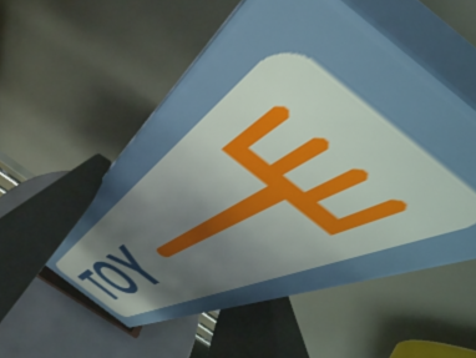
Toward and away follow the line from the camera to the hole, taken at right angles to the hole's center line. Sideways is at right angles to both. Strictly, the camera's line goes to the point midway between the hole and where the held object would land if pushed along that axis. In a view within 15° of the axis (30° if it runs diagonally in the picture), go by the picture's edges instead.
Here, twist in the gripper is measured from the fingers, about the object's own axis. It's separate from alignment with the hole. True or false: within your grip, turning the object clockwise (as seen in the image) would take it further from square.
True
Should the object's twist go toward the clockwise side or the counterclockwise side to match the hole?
counterclockwise
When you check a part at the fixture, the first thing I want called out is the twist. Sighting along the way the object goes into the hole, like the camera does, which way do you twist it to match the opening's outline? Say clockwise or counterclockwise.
counterclockwise
